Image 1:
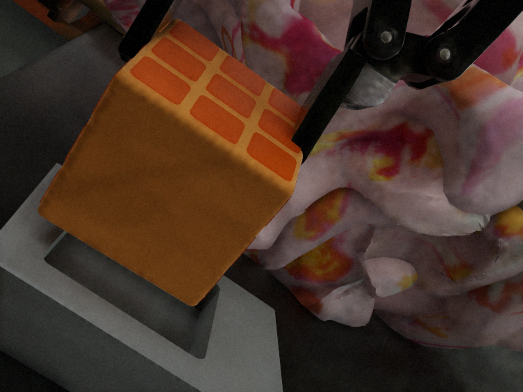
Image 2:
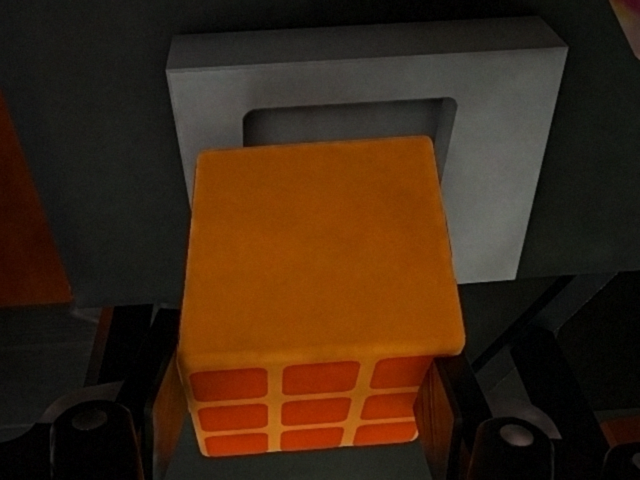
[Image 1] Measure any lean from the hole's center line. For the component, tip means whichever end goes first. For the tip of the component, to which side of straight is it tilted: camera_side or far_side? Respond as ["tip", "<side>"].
["tip", "far_side"]
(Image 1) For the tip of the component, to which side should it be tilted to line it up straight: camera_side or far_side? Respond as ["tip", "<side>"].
["tip", "camera_side"]
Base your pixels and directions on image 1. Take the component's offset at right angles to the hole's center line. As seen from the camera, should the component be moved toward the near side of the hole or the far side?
near
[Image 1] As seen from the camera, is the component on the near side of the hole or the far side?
far
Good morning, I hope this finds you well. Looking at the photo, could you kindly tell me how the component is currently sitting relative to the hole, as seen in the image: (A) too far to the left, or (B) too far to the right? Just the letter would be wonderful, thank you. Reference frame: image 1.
A
